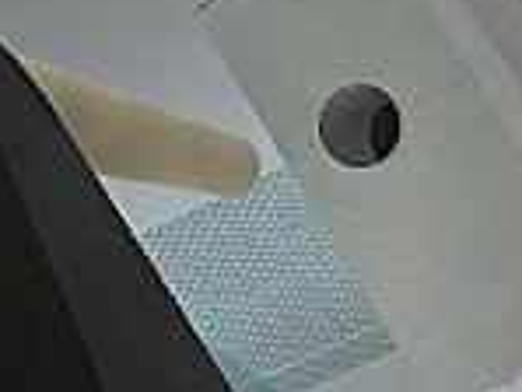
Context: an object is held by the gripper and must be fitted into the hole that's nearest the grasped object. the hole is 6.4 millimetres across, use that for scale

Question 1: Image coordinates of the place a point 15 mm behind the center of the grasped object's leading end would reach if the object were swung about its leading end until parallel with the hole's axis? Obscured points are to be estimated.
[156, 160]

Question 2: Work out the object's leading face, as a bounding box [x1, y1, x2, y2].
[206, 136, 264, 198]

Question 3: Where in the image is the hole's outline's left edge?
[318, 126]

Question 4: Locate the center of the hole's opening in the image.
[359, 125]

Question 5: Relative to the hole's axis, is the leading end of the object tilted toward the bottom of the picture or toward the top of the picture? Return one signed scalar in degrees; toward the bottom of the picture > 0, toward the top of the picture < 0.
+4

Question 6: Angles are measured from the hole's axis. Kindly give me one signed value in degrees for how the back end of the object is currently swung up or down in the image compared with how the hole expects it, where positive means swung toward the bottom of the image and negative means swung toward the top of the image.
-4°

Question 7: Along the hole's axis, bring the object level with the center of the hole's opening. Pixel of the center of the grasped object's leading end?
[303, 172]

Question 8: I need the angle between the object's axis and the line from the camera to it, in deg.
20

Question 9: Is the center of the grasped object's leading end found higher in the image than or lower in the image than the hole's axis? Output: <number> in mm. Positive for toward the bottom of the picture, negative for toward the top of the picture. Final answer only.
+3.5

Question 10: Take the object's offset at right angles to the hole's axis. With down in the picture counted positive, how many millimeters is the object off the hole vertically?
3.5 mm

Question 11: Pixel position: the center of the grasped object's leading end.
[234, 167]

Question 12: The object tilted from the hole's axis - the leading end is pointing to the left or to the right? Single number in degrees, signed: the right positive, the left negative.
+1
